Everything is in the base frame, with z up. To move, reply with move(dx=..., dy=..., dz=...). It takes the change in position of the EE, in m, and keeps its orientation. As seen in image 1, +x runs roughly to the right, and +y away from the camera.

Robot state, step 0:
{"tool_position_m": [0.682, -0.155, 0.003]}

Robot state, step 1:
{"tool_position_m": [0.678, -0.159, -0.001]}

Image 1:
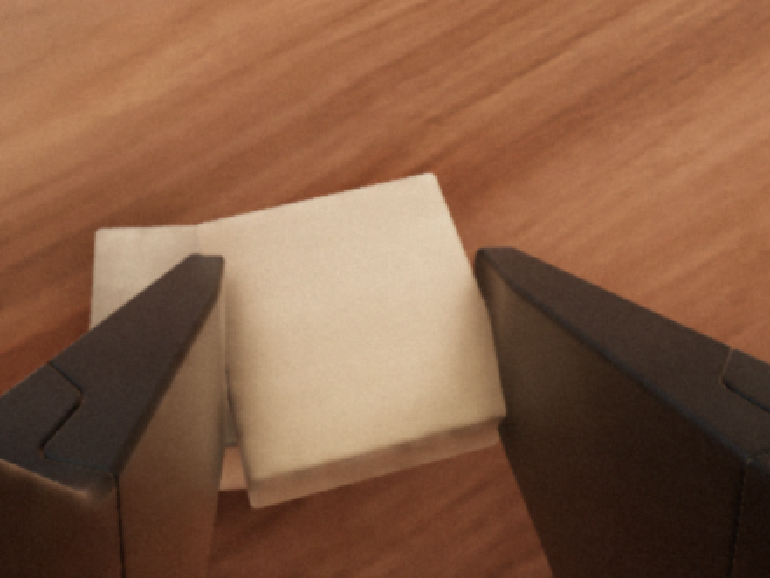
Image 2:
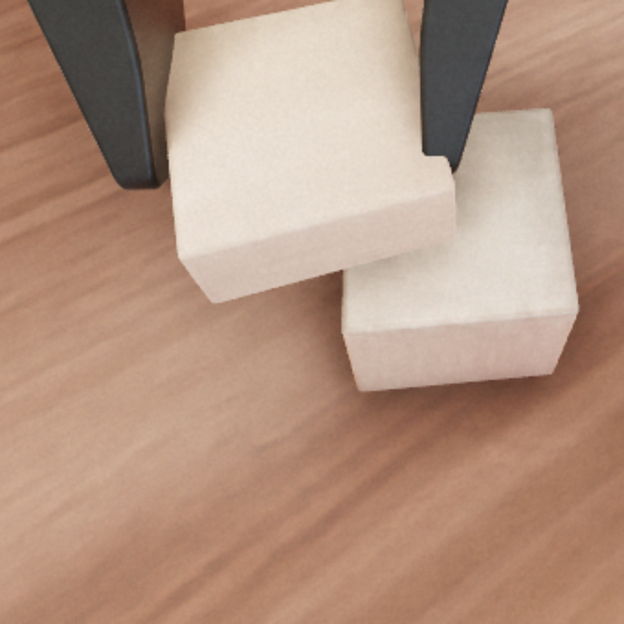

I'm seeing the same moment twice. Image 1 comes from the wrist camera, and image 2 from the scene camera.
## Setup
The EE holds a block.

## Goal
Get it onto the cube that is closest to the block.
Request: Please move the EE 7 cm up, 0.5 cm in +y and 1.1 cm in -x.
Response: move(dx=-0.011, dy=0.005, dz=0.070)

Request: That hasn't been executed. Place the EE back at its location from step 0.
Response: move(dx=0.004, dy=0.004, dz=0.004)

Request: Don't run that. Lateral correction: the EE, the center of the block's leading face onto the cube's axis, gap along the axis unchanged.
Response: move(dx=-0.017, dy=0.005, dz=0.000)
